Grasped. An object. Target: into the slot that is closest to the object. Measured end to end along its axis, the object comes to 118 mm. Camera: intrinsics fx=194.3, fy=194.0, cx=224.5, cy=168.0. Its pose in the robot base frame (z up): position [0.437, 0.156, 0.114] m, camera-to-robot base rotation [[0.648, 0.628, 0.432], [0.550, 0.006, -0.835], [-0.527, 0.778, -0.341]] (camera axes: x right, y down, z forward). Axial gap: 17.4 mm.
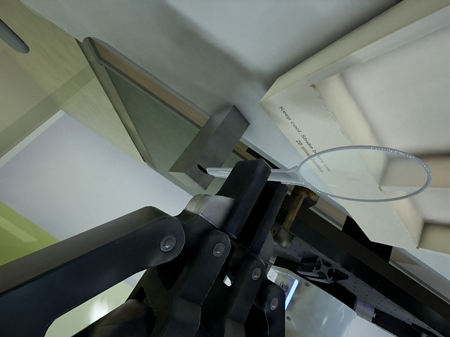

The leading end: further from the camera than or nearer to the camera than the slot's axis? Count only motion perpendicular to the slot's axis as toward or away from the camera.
Nearer
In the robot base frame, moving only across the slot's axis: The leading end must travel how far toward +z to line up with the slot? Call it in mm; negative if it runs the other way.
-3.7
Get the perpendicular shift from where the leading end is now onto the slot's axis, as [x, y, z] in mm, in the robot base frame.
[1.0, 0.0, -3.7]
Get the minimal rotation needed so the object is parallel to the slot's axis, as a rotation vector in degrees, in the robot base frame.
[0, 0, 0]
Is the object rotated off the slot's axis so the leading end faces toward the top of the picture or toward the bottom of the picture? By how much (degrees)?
0 degrees
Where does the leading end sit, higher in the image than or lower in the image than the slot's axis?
Lower
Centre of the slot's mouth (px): (202, 169)
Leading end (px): (209, 172)
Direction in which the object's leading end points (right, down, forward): [-0.56, 0.00, 0.83]
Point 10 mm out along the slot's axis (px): (208, 169)
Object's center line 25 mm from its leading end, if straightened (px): (227, 173)
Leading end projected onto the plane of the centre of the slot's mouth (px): (199, 172)
